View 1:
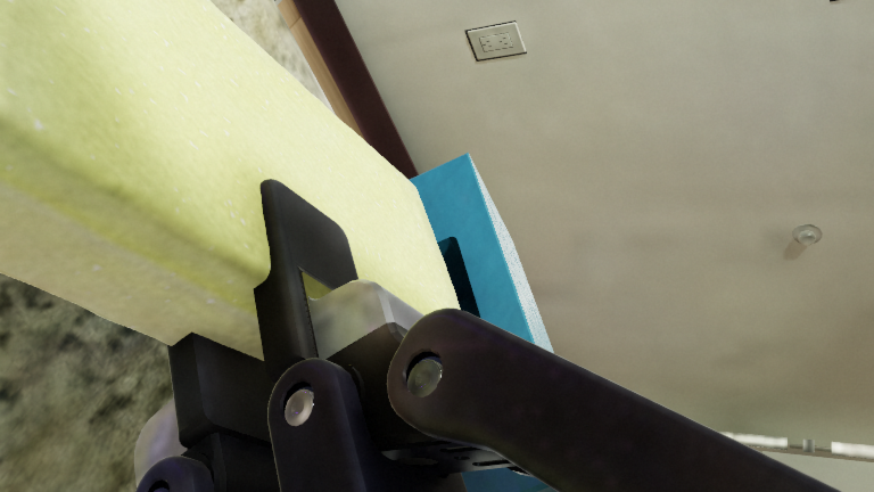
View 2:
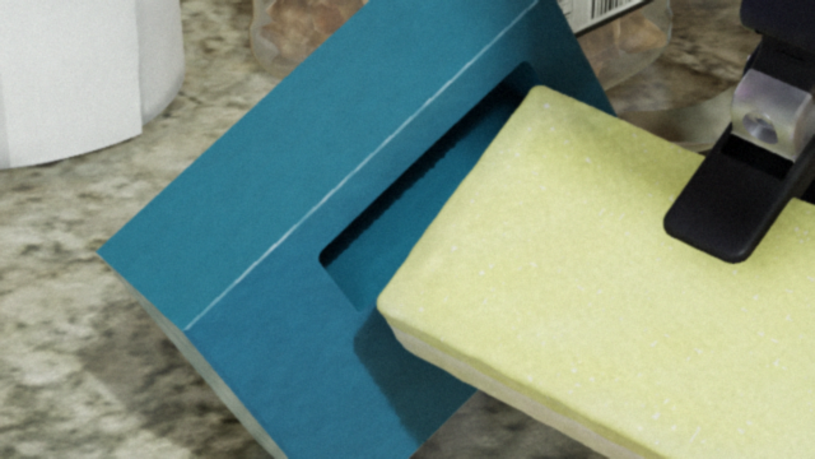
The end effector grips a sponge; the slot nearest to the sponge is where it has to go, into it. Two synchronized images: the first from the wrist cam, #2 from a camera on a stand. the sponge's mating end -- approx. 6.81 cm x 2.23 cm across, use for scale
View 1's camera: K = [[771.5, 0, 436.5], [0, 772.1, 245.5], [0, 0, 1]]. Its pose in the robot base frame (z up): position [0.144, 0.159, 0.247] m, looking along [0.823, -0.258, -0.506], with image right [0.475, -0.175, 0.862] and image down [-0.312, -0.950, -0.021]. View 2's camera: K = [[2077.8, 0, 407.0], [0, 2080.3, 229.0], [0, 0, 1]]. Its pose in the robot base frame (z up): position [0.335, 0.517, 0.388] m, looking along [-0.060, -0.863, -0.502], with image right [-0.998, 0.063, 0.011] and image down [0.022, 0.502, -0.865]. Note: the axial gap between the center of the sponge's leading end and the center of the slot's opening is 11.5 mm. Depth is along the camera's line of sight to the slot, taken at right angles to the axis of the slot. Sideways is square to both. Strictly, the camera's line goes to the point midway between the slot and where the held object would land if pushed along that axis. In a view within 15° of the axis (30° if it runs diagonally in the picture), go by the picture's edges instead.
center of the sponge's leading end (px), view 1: (418, 307)
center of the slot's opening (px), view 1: (439, 339)
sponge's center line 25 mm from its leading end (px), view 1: (358, 266)
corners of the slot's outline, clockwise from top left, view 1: (382, 267), (456, 234), (515, 436), (416, 476)
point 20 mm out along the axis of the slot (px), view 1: (405, 290)
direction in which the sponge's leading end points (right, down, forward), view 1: [0.51, 0.42, 0.75]
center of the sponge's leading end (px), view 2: (465, 211)
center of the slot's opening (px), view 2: (442, 185)
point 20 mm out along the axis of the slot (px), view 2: (492, 220)
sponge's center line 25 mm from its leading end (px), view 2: (551, 252)
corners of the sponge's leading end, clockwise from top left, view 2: (533, 78), (555, 130), (397, 345), (369, 298)
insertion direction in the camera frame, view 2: [-0.57, -0.42, 0.71]
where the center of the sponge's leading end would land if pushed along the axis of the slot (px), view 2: (437, 191)
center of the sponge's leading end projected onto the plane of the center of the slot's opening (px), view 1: (437, 335)

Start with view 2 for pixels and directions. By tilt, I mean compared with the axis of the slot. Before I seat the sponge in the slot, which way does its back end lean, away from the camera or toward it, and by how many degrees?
Away from the camera, by 13 degrees.

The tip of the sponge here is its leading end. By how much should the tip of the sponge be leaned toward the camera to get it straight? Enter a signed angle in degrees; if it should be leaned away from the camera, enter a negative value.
-13°

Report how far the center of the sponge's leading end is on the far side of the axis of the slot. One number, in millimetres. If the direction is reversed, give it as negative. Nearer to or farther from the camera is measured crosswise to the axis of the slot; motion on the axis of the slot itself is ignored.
0

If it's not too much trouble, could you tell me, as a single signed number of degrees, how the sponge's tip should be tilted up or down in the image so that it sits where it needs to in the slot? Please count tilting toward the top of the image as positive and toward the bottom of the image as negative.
+8°

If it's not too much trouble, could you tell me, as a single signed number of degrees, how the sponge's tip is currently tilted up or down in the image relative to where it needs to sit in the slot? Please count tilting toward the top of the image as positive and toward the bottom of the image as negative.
-8°
